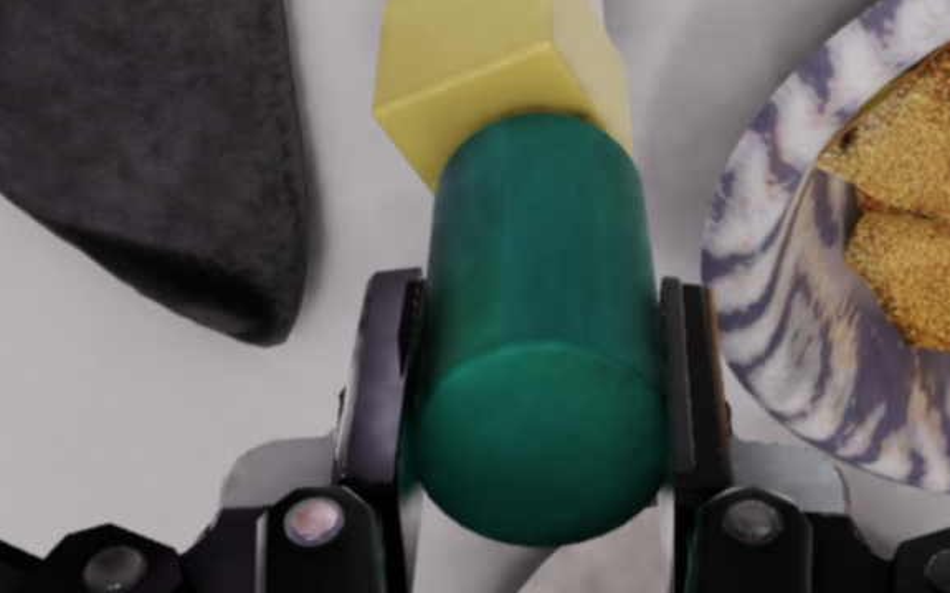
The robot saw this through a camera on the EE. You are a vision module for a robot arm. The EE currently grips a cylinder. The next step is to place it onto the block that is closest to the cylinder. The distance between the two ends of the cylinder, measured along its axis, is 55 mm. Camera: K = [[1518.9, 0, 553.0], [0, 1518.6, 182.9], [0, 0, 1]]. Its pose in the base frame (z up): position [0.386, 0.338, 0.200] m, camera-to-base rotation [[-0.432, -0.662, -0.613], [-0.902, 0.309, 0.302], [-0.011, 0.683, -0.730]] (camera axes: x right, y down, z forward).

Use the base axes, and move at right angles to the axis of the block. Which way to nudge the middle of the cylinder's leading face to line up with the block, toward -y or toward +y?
+y
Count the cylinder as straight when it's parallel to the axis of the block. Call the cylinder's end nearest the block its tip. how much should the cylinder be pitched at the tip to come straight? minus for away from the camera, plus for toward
+14.1°
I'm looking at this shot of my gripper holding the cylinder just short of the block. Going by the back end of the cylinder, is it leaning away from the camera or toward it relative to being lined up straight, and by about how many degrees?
Toward the camera, 14.1°
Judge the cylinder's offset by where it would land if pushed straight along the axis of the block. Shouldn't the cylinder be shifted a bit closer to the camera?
Yes
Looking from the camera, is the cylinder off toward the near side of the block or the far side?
Far side
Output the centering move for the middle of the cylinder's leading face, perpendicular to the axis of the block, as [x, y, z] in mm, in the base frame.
[6.3, 2.6, 0.0]
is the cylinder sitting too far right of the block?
yes
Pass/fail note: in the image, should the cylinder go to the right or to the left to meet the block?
To the left
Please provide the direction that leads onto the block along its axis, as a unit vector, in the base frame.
[0.00, 0.00, -1.00]
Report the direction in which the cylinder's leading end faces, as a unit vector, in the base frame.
[-0.21, 0.12, -0.97]
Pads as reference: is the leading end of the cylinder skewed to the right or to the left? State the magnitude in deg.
left, 0.9 degrees
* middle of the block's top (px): [505, 147]
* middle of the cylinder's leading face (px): [539, 203]
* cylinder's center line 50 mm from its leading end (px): [536, 415]
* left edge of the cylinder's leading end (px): [433, 199]
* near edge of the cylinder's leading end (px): [543, 109]
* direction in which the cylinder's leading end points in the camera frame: [0.00, -0.49, 0.87]
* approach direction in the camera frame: [0.01, -0.68, 0.73]
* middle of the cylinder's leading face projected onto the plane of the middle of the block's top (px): [540, 170]
